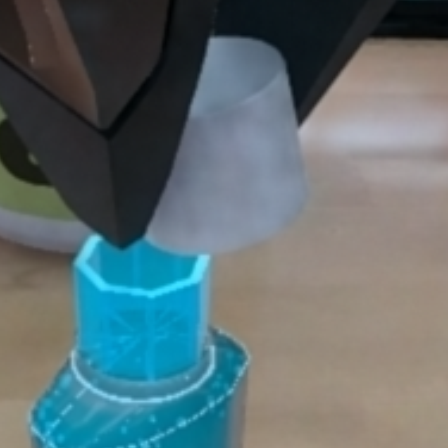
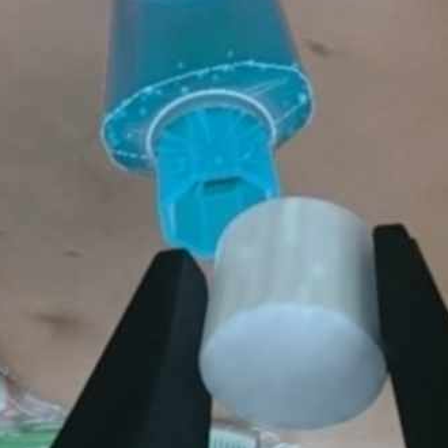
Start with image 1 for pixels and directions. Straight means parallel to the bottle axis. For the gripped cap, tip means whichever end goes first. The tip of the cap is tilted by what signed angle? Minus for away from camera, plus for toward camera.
-2°
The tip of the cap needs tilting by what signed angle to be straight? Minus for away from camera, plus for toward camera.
+2°
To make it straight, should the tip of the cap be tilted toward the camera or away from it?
The tip should be tilted 2° toward the camera.
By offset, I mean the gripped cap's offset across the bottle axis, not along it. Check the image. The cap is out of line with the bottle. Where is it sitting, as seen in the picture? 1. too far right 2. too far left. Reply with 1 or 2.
1
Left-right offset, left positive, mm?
-10.3 mm
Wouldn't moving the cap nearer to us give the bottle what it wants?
Yes
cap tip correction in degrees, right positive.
-14
